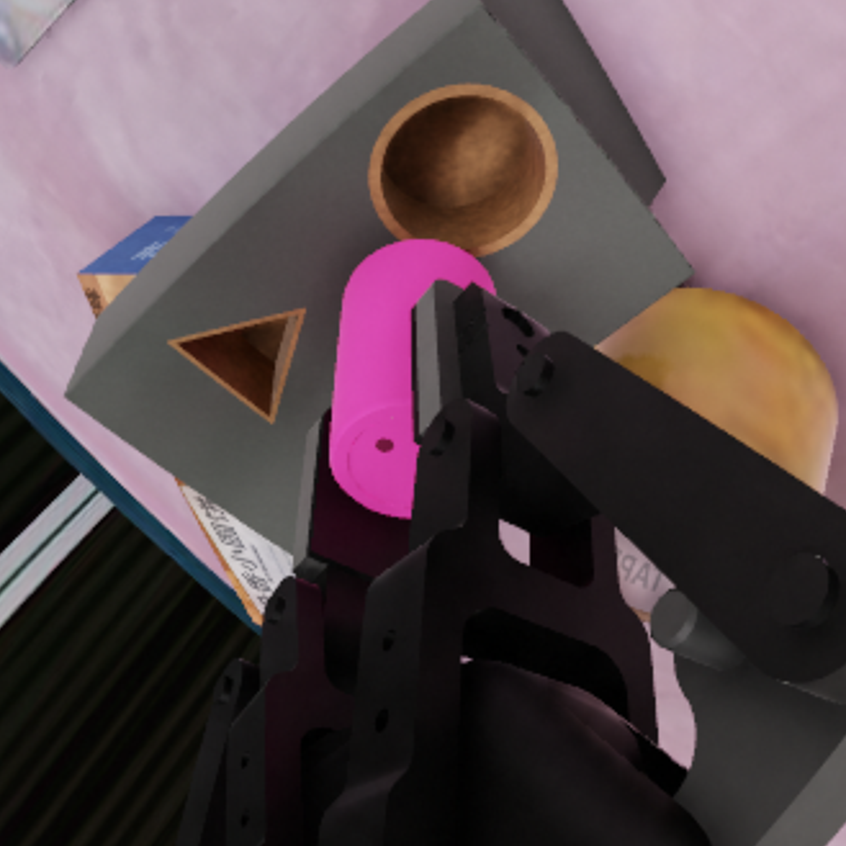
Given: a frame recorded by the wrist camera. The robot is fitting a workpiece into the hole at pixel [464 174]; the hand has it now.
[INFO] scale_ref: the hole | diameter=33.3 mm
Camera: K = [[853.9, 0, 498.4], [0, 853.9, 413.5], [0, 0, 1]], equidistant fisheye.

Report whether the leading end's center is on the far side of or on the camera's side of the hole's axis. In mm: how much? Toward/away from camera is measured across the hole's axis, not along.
24.1 mm to the far side
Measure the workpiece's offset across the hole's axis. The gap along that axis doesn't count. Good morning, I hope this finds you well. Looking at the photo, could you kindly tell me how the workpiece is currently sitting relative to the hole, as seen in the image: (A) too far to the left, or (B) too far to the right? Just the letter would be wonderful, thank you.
A
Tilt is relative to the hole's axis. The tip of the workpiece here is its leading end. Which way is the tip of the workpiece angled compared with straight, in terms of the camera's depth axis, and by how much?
Toward the camera, 2°
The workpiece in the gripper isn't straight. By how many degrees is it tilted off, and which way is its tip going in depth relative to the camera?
2°, tip toward the camera
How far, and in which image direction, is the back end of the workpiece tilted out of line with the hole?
6° to the left
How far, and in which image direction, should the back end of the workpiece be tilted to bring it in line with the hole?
6° to the right
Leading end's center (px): [419, 306]
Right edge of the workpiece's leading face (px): [496, 293]
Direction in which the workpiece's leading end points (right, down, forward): [-0.06, -0.64, 0.76]
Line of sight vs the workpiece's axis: 33°
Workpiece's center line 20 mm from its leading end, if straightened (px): [428, 359]
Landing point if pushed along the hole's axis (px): [417, 293]
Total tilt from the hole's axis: 6°
